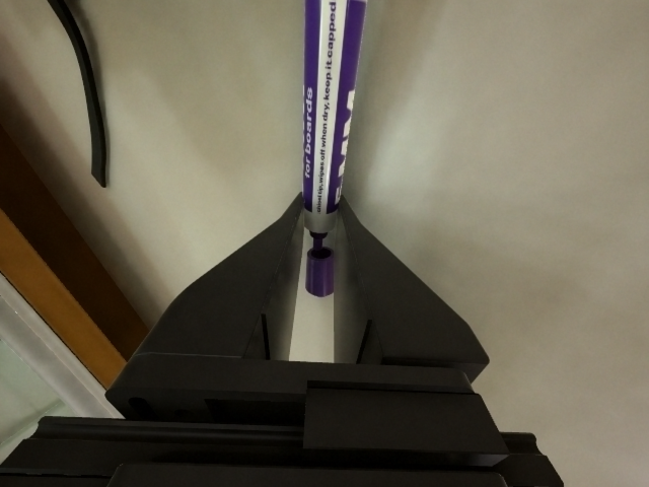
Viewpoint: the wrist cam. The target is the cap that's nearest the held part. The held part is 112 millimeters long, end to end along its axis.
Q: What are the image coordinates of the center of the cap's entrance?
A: [321, 253]
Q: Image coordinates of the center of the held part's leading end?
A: [317, 249]
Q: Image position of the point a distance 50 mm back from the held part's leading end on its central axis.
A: [323, 161]
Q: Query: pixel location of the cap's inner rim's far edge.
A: [321, 247]
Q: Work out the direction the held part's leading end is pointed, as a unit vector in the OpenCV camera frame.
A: [-0.07, 0.72, 0.69]
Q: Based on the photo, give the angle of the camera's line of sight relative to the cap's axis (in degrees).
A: 58°
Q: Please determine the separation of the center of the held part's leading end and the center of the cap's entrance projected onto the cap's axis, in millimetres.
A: 0.6 mm
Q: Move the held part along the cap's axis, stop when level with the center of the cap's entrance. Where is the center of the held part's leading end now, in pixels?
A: [317, 250]
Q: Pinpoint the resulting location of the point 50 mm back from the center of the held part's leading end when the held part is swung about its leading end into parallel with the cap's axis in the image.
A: [316, 152]
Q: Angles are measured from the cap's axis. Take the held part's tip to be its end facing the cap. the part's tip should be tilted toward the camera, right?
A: yes
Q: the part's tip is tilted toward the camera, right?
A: no
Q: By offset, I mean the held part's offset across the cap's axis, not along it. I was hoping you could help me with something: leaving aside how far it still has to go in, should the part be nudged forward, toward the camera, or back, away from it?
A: forward
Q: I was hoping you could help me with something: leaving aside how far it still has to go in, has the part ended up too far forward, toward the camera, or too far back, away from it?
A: back
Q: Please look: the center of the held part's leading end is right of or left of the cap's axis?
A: Left
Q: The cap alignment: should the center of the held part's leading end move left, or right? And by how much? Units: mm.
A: Right, 2.0 mm
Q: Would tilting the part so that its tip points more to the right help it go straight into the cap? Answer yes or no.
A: yes
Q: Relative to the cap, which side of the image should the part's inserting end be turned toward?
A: Right
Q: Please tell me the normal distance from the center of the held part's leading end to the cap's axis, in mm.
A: 3.0 mm
